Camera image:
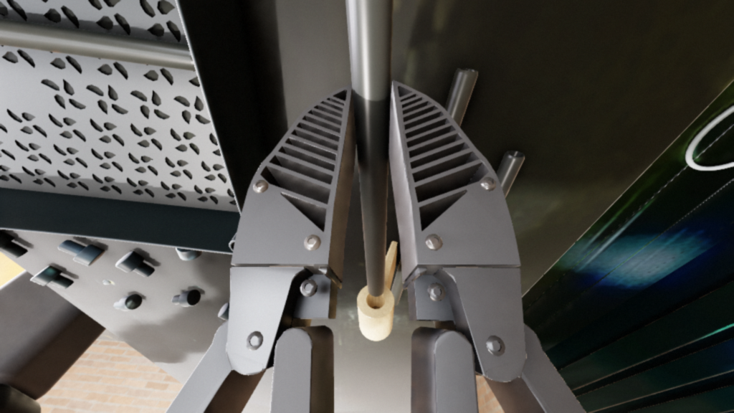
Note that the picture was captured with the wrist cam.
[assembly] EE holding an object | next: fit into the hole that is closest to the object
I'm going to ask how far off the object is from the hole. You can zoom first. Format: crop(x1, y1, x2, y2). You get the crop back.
crop(320, 250, 420, 350)
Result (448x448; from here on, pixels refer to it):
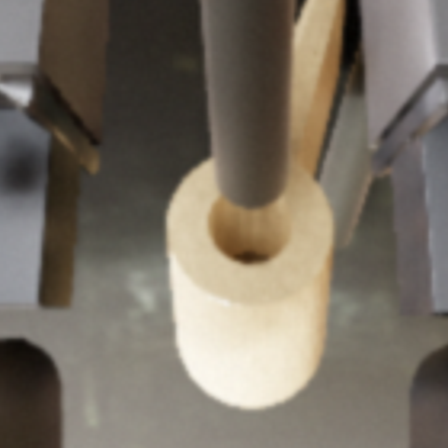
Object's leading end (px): (251,177)
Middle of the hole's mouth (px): (250,222)
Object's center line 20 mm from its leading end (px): (250,118)
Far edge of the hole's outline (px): (250,183)
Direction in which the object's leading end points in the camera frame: [0.04, 0.72, 0.69]
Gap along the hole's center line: 15 mm
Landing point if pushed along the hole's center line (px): (251,221)

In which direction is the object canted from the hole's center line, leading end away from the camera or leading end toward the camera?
Away

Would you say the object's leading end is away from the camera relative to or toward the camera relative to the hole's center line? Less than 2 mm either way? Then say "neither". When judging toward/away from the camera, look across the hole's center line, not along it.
neither

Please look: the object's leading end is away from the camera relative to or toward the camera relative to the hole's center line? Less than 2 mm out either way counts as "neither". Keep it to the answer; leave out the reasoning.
neither
